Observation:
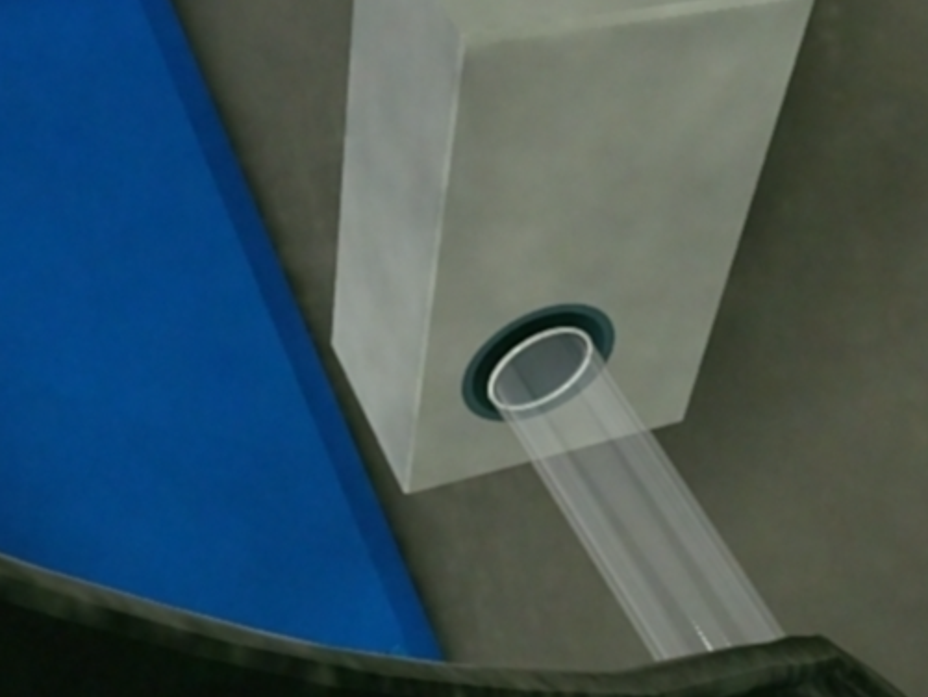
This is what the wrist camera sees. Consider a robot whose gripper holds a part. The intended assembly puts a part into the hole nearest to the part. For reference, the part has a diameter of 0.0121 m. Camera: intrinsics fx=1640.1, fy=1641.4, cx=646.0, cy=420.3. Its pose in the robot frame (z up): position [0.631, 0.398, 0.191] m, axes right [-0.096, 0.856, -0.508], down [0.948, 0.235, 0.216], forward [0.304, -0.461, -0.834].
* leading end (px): (540, 368)
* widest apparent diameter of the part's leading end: 115 px
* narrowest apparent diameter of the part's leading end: 60 px

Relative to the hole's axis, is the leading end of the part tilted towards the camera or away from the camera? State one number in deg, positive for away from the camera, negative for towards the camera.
-3

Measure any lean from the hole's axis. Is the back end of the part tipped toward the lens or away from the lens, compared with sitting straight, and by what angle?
Away from the lens, 3°
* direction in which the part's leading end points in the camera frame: [-0.49, -0.73, 0.47]
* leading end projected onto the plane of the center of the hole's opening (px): (537, 362)
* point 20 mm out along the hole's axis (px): (621, 507)

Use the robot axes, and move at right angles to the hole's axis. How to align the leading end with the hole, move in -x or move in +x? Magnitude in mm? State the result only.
0.2 mm +x
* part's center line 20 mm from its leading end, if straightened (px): (623, 512)
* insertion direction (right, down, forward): [-0.44, -0.73, 0.52]

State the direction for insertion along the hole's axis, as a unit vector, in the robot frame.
[-0.49, -0.79, -0.37]

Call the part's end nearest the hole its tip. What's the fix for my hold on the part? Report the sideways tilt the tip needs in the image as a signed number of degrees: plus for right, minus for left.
2°

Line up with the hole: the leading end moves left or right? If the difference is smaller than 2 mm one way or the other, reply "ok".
ok
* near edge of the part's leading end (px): (524, 341)
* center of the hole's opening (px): (539, 364)

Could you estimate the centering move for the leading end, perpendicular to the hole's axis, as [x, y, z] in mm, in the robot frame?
[0.2, 0.0, -0.4]
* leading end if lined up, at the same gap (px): (542, 369)
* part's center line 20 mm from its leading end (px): (633, 513)

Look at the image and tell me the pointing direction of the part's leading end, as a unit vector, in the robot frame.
[-0.51, -0.81, -0.30]

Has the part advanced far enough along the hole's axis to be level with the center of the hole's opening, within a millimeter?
yes
